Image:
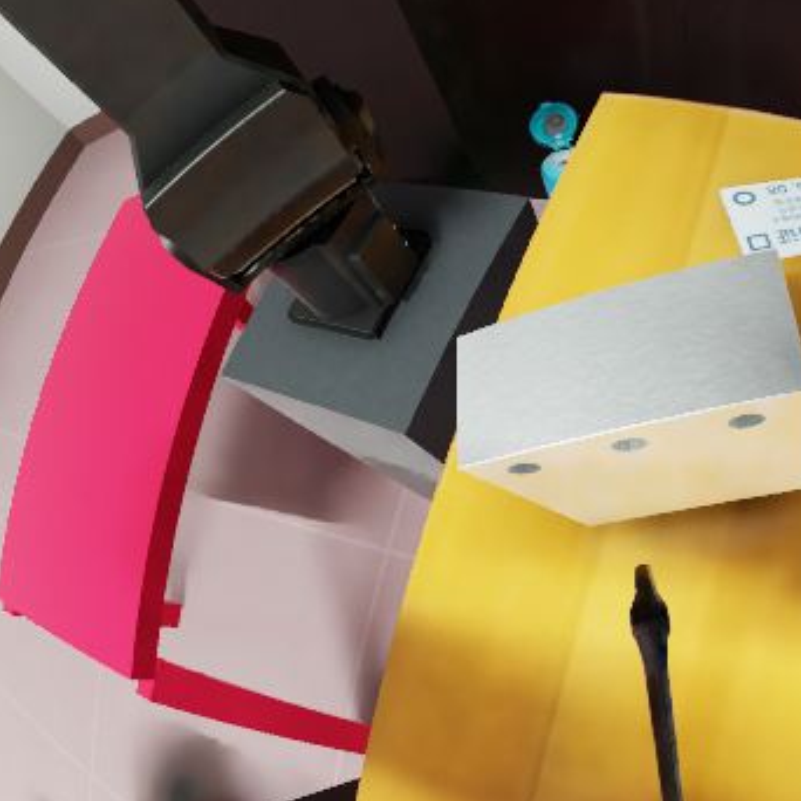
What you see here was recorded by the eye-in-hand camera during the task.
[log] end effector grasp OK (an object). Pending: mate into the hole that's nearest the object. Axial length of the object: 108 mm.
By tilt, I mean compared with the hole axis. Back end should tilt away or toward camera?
away
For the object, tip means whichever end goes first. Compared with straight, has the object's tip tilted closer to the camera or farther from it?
Farther from the camera.
